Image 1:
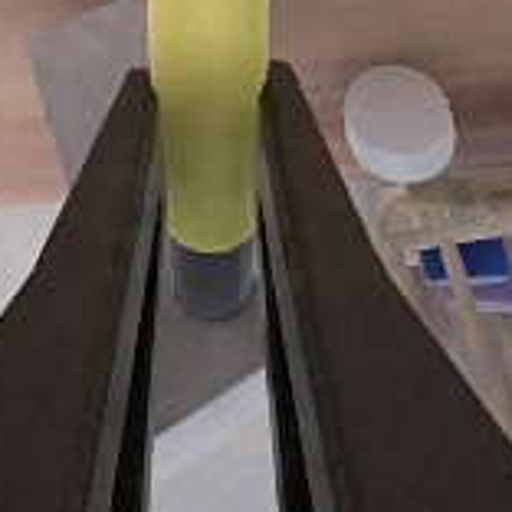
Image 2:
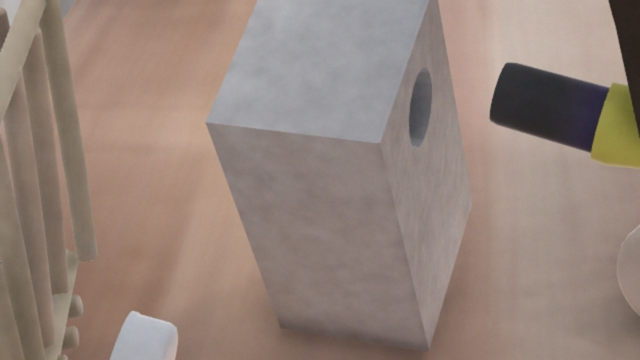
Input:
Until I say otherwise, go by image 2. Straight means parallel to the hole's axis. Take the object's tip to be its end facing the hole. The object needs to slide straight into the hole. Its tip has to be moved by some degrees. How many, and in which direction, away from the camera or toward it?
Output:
3.2 degrees, away from the camera.

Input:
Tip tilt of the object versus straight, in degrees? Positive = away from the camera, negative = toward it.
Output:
-3.2°

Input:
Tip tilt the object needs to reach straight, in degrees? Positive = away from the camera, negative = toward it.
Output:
+3.2°

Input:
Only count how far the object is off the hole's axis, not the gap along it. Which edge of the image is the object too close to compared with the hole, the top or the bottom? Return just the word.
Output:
top

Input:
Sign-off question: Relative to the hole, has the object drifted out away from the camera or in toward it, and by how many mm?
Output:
In toward the camera, 3.1 mm

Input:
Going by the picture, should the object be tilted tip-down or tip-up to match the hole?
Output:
tip-down

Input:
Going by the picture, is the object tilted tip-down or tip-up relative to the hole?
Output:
tip-up
